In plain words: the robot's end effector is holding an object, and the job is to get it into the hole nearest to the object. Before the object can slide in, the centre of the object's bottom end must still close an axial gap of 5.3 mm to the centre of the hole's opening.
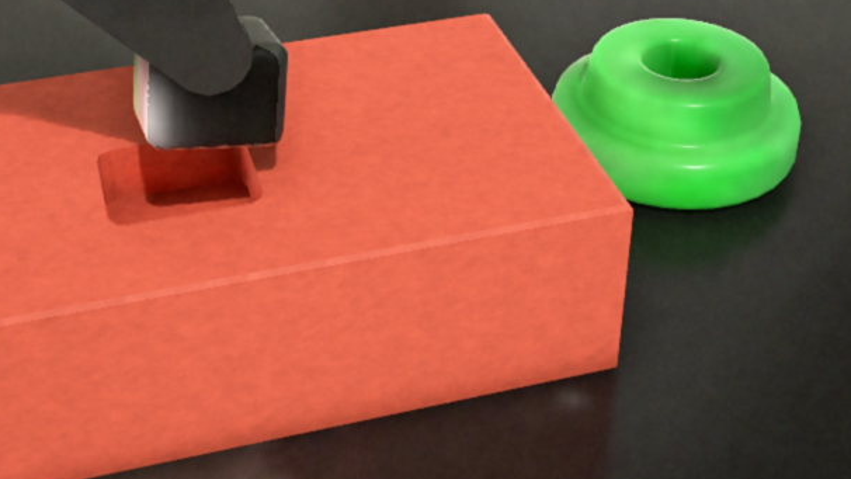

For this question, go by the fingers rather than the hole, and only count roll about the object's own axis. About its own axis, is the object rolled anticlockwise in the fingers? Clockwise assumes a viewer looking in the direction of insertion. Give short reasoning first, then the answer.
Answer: Across its bottom, its midline runs from (139, 134) to (272, 129)
Square in the fingers, that would run from (139, 132) to (273, 131)
So it's rolled about 5° anticlockwise
Final answer: Yes

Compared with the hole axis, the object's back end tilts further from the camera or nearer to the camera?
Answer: Further

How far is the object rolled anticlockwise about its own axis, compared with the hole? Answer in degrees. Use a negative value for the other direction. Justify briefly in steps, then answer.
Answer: Across its bottom, its midline runs from (139, 134) to (272, 129)
Matched to the hole, that would run from (139, 133) to (272, 129)
So it's rolled about 2° anticlockwise
Final answer: 2

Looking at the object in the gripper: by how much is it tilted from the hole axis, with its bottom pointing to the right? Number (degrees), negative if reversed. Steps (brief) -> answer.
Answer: Bottom at (207, 131)
10 mm back along its center line: (210, 39)
If it were straight, that would be at (199, 47)
The difference has a component of 12.6 px to the right
At about 10.01 px/mm, that's 12.6 / 10.01 = 1.3 mm
Its back end leans asin(1.3 / 10) = 7° that way, so its bottom points to the left
Final answer: -7
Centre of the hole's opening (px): (178, 175)
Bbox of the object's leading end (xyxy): [131, 109, 286, 155]
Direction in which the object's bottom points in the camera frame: [-0.07, 0.94, 0.32]
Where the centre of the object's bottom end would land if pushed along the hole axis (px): (211, 173)
